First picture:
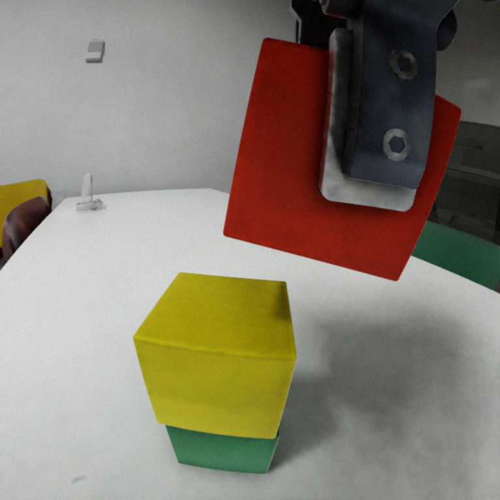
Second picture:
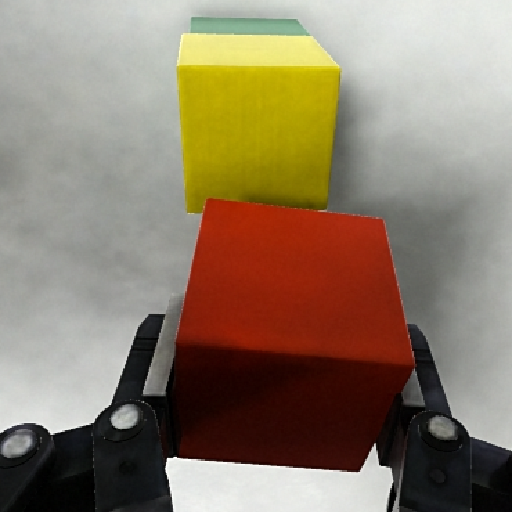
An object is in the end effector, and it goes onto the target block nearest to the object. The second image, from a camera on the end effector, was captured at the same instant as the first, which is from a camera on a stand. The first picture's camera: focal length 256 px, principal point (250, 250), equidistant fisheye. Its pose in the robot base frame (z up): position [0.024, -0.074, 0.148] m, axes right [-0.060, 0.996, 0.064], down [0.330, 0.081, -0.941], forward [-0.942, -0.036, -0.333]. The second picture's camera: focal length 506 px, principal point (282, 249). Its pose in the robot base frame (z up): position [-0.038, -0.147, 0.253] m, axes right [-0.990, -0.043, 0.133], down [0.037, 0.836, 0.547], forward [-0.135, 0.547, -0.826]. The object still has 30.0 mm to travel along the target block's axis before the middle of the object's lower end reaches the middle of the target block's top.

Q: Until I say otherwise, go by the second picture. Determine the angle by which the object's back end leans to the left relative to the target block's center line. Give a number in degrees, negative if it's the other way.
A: 9.9
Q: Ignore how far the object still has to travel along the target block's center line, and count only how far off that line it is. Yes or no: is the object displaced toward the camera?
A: No
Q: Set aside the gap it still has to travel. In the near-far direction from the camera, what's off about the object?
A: It's too far from the camera.
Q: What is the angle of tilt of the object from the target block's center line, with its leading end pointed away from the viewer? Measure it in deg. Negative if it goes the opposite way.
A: -6.4
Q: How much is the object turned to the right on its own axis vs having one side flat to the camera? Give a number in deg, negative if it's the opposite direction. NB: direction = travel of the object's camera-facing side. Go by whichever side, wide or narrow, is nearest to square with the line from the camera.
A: 7.1
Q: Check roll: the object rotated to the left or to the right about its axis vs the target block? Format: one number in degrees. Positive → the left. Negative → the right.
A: -4.7
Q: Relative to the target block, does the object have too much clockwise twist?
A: Yes.
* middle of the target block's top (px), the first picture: (223, 304)
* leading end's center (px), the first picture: (310, 226)
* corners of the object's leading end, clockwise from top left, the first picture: (251, 191), (359, 221), (398, 283), (221, 237)
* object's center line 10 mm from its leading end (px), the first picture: (319, 199)
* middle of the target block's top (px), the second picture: (259, 146)
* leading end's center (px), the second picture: (284, 270)
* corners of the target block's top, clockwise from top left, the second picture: (175, 65), (343, 67), (328, 211), (185, 215)
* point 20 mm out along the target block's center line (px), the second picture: (266, 172)
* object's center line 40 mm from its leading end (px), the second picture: (282, 384)
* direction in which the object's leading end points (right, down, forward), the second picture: [0.02, -0.66, 0.75]
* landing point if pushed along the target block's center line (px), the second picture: (272, 221)
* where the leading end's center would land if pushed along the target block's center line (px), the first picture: (299, 303)
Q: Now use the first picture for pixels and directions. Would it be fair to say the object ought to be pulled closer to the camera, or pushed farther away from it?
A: pulled
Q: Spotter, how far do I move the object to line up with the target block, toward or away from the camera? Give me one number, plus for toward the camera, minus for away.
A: +6.1 mm
